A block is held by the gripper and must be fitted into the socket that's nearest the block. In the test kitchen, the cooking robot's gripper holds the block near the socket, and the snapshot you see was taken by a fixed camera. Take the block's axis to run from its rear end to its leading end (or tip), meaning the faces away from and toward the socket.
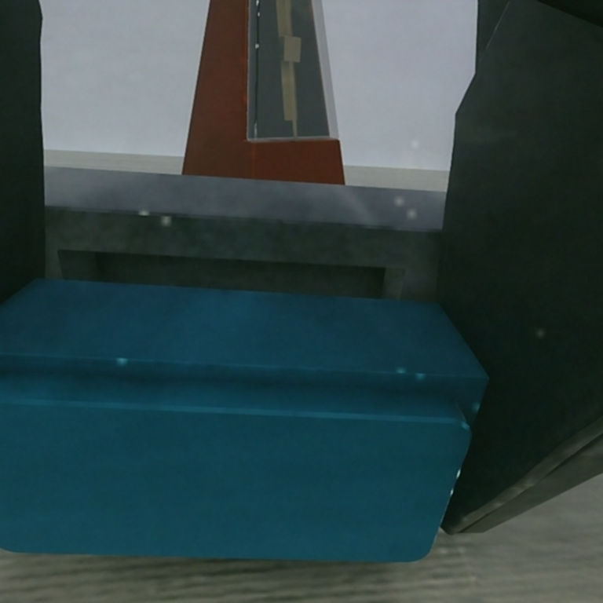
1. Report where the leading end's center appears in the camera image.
(237, 372)
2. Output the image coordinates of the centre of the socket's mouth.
(235, 334)
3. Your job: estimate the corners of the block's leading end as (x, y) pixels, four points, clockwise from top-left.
(25, 276), (440, 301), (402, 446), (63, 433)
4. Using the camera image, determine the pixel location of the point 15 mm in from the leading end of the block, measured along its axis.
(225, 438)
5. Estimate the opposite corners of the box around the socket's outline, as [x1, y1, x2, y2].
[56, 249, 405, 402]
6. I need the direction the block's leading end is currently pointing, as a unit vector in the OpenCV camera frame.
[-0.02, -0.46, 0.89]
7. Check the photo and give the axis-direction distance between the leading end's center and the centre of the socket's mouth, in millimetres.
15.9
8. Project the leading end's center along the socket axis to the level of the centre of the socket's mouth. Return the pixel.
(246, 324)
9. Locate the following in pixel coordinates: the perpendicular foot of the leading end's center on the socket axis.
(224, 383)
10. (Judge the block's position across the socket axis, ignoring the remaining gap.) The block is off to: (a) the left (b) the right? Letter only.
b
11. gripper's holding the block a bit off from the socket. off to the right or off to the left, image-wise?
to the right
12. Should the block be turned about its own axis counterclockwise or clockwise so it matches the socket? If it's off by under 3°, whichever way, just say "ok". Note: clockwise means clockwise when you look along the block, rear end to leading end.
ok
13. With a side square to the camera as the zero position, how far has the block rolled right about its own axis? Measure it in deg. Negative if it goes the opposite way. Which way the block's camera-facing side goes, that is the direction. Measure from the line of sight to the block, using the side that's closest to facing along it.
-8
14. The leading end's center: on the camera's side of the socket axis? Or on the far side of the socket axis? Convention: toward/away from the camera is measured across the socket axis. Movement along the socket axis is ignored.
camera's side
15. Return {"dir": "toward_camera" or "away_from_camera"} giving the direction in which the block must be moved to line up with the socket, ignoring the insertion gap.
{"dir": "away_from_camera"}
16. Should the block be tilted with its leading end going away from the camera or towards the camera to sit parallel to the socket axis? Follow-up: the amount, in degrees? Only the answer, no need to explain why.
0°
